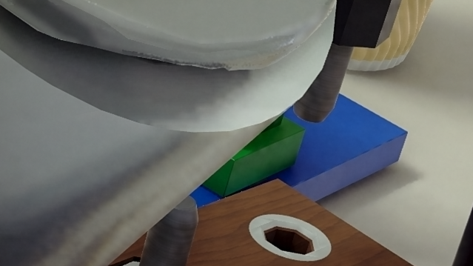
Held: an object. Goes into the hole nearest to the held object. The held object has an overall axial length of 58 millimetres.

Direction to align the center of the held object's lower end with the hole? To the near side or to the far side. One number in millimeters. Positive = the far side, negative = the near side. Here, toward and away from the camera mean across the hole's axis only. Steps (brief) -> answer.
Bottom at x=308, y=115, hole at x=290, y=237
Gap along the axis ≈ 30.2 mm
Pushed straight in, it lands at x=273, y=225
Its miss has a component of 6.2 px to the far side
Scale that way ≈ 2.01 px/mm
Offset = 6.2 / 2.01 = 3.1 mm
=> -3.1
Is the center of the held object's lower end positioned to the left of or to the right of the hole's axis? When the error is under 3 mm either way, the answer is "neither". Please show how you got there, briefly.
Bottom at x=308, y=115, hole at x=290, y=237
Gap along the axis ≈ 30.2 mm
Pushed straight in, it lands at x=273, y=225
Its miss has a component of 19.4 px left
Scale that way ≈ 4.25 px/mm
Offset = 19.4 / 4.25 = 4.6 mm
=> Left
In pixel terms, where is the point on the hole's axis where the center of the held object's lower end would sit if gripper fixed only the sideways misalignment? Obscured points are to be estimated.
x=325, y=127
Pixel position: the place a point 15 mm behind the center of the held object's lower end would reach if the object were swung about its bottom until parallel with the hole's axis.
x=326, y=58
